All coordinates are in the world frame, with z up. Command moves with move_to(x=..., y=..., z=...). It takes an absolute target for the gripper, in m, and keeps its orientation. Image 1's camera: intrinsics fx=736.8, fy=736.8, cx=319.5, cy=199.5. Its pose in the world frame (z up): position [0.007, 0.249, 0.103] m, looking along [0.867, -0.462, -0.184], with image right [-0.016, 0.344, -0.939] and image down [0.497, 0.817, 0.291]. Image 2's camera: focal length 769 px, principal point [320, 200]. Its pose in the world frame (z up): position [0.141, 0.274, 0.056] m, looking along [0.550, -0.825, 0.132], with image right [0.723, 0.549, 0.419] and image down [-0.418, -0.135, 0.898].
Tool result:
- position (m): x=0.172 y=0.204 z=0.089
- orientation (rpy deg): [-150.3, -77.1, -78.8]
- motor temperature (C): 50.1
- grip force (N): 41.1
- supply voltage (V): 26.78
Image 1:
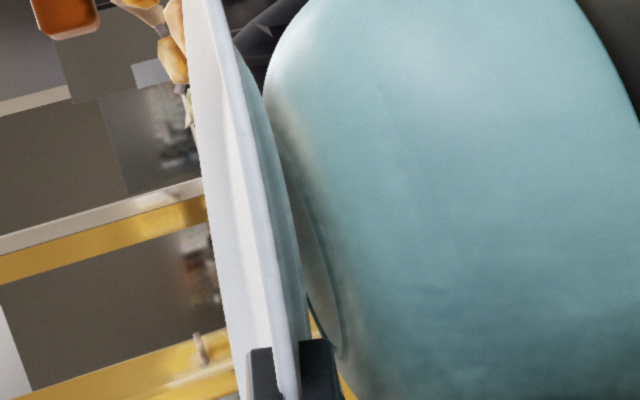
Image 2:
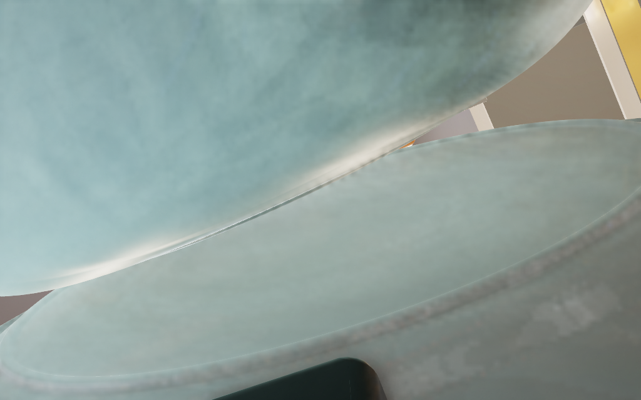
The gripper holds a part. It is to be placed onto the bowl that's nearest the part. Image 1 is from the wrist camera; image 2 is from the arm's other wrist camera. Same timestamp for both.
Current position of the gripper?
x=0.172 y=0.204 z=0.089
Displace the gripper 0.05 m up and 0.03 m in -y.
move_to(x=0.172, y=0.174, z=0.139)
